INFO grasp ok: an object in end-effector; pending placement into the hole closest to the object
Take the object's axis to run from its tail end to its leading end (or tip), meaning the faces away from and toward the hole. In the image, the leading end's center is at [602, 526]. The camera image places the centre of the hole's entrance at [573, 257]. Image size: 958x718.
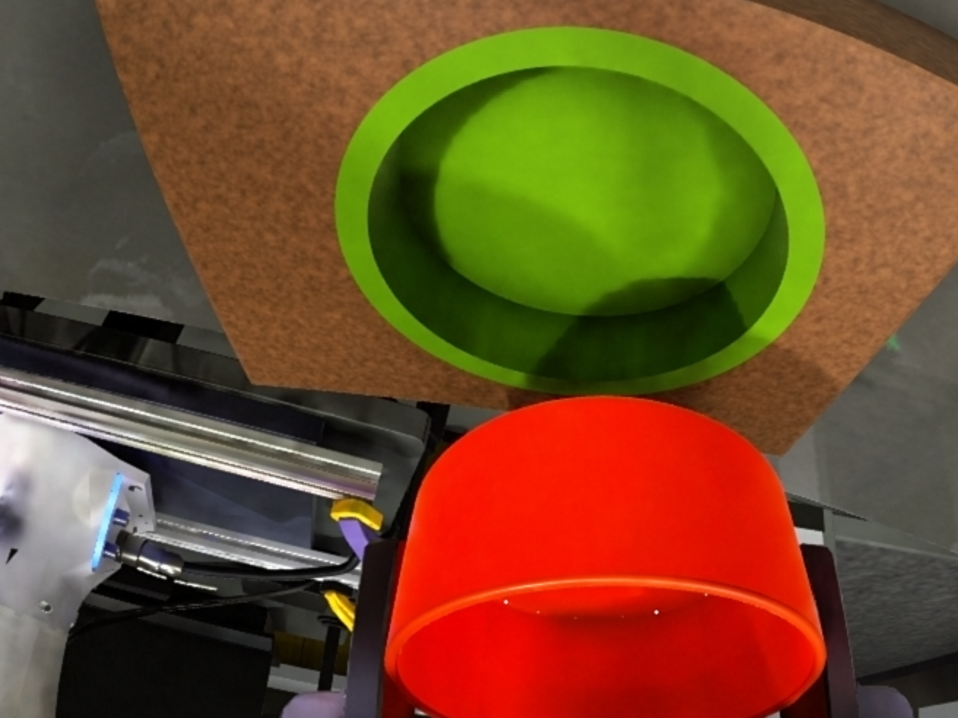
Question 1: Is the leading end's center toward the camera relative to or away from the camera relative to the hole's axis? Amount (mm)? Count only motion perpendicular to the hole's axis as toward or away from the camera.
Away, 31.8 mm

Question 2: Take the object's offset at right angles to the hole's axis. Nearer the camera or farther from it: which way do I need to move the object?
Nearer the camera.

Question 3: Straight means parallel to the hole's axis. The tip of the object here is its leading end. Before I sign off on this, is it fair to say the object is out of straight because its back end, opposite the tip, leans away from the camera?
No

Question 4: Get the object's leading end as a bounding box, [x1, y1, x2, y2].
[420, 389, 780, 611]

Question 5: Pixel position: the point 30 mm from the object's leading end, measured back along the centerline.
[605, 672]

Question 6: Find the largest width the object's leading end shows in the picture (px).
359 px

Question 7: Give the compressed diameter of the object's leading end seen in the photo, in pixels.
221 px

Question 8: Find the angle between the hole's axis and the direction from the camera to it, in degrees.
43°

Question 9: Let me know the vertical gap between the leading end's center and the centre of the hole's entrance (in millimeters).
38.0 mm

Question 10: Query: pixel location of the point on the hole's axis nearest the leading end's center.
[547, 437]

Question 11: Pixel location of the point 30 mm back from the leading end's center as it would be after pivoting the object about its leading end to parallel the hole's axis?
[590, 682]

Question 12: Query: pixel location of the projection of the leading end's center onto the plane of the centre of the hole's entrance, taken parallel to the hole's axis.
[614, 367]
